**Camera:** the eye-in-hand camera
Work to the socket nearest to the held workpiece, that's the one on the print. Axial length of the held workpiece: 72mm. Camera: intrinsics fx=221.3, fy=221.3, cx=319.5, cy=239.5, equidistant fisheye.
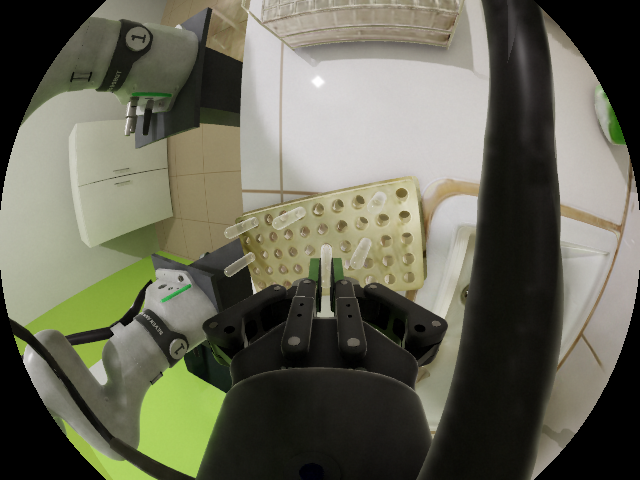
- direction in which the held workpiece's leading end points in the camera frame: [0.03, -0.34, 0.94]
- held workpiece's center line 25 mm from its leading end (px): (326, 258)
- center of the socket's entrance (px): (326, 248)
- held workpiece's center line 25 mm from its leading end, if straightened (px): (318, 258)
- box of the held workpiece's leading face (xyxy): [321, 244, 331, 254]
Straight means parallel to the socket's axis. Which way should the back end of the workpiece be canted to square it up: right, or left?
It should be canted left.
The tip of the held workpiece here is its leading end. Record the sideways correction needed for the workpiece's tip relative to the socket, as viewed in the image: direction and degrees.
Right, 18°
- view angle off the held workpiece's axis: 22°
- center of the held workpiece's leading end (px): (326, 249)
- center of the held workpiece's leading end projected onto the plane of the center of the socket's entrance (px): (327, 248)
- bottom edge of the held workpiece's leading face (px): (326, 254)
